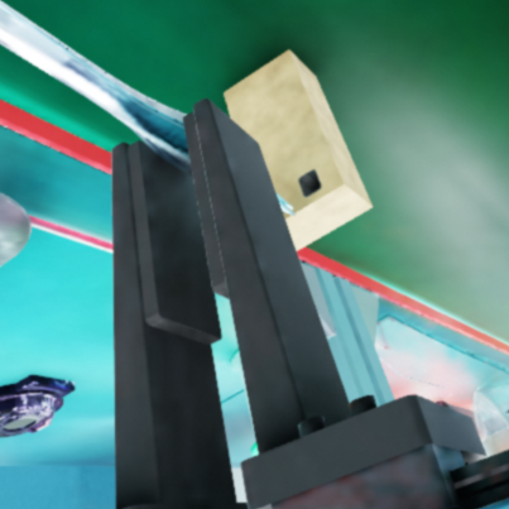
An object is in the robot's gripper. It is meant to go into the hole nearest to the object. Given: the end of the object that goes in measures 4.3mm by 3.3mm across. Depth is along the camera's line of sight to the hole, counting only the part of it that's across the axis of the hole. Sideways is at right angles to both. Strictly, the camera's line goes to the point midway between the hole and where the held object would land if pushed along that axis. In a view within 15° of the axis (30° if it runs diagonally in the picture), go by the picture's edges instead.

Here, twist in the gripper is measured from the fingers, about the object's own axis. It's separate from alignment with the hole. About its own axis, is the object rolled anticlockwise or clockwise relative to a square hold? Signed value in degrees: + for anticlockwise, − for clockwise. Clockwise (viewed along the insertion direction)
1.0
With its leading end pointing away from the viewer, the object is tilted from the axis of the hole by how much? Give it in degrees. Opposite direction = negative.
6.0
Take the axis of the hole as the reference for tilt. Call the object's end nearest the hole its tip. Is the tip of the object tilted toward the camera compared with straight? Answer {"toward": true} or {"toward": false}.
{"toward": false}
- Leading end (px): (293, 211)
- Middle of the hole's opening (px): (309, 183)
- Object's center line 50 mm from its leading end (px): (206, 155)
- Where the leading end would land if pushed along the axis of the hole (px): (296, 213)
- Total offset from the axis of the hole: 10.2 mm
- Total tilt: 6.0 deg
